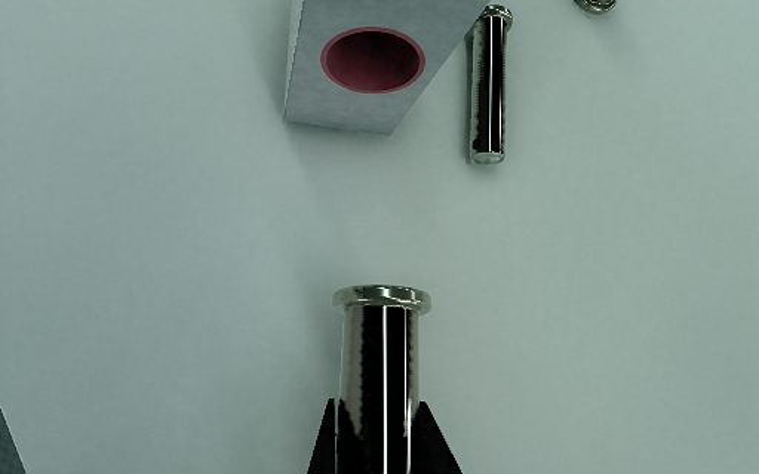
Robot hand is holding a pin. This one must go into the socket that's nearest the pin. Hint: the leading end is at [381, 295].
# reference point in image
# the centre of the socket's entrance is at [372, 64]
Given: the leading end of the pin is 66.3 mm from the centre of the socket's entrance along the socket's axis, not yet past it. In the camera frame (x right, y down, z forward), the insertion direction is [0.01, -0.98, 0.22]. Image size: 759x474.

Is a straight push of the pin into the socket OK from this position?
Not yet. Swing the pin's back end 7° away from the camera, pivoting on its leading end. Shift the pin 3 mm left and 4 mm toward the camera. Then push it straight in.
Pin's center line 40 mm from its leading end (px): [377, 465]
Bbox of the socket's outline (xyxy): [326, 31, 419, 91]
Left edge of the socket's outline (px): [326, 63]
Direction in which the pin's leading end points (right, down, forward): [0.03, -0.94, 0.34]
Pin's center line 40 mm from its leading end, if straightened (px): [380, 460]
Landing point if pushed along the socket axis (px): [383, 74]
